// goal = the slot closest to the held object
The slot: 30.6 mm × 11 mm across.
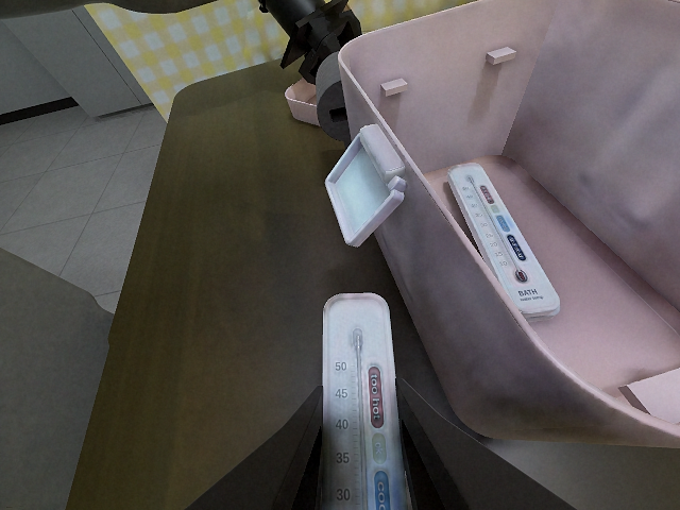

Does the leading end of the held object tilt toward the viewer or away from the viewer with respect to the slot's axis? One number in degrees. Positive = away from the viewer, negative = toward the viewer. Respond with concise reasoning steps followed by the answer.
If it were straight, the held object would be seen about 64° from end-on
It's seen about 73° from end-on
Its back end leans 73 - 64 = 9° away from the viewer, so its leading end points toward the viewer
Answer: -9
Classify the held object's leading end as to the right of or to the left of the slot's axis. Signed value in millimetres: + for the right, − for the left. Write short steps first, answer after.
Leading end at (355, 295), slot at (348, 113)
Gap along the axis ≈ 163.4 mm
Pushed straight in, it lands at (334, 115)
Its miss has a component of 14.2 px to the left
Scale that way ≈ 1.23 px/mm
Offset = 14.2 / 1.23 = 11.5 mm
Answer: -11.5
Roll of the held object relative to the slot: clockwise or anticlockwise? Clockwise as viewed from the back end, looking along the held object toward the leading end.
Clockwise
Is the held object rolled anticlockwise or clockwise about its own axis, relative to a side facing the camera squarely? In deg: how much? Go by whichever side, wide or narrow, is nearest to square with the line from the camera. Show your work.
Across its leading end, its midline runs from (331, 296) to (378, 294)
Square to the camera, that would run from (332, 296) to (378, 294)
So it's rolled about 1° clockwise
Answer: Clockwise, 1 deg
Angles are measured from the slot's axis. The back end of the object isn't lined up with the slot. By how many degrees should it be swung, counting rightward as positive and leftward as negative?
+4°
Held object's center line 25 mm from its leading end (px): (357, 351)
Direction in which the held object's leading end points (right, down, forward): [-0.02, -0.91, 0.42]
